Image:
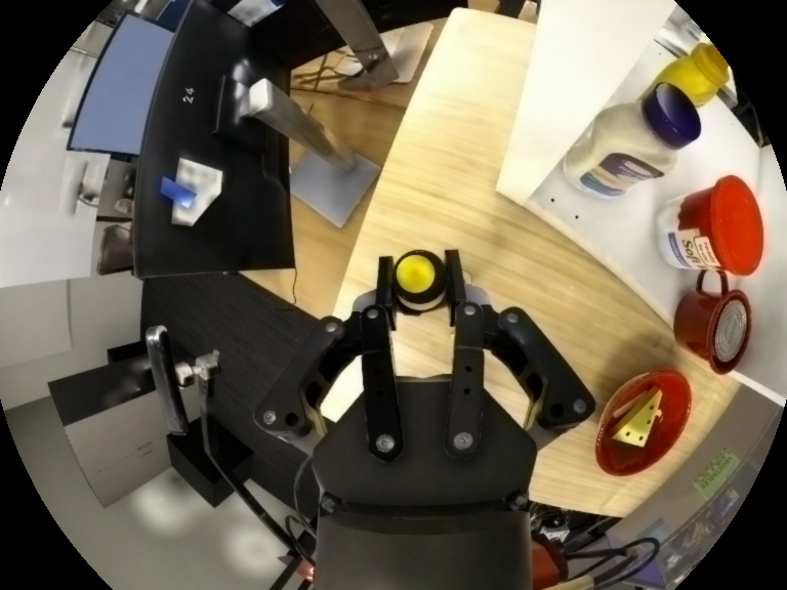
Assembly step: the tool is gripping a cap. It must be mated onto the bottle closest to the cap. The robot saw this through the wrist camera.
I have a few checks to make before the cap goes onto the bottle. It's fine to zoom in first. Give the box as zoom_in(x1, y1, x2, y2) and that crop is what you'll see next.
zoom_in(390, 230, 500, 340)
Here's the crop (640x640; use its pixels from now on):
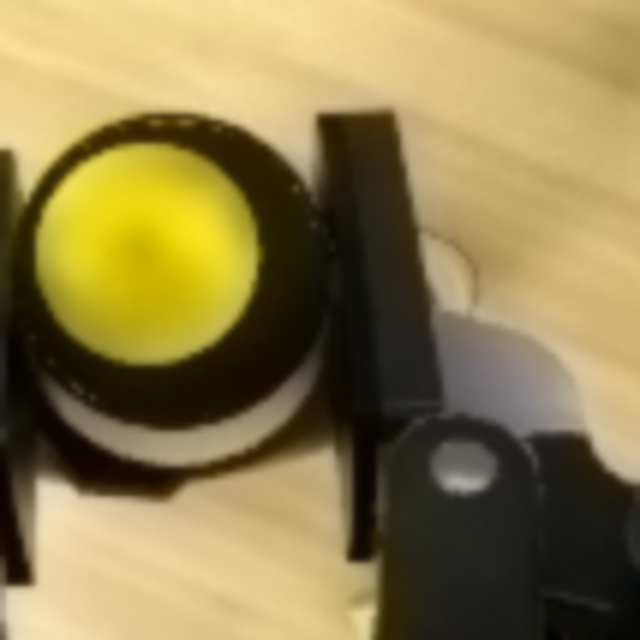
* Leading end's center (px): (176, 308)
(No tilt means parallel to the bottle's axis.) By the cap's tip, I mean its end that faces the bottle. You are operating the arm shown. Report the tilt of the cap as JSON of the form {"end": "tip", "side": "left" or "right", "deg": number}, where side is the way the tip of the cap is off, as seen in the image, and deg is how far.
{"end": "tip", "side": "left", "deg": 8.5}
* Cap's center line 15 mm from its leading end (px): (173, 286)
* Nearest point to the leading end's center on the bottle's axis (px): (103, 403)
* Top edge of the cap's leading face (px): (177, 156)
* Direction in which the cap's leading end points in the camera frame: [0.11, 0.10, 0.99]
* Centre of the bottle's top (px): (126, 389)
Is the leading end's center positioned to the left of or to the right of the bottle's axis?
Right
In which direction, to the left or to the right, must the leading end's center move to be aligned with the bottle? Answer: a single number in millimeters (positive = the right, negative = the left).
-8
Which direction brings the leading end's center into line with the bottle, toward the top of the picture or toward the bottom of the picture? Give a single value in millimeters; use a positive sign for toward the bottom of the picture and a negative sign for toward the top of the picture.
10
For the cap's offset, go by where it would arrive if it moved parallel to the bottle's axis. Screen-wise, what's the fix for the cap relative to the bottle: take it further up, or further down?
Take it further down on the screen.
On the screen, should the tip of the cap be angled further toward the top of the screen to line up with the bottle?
Yes
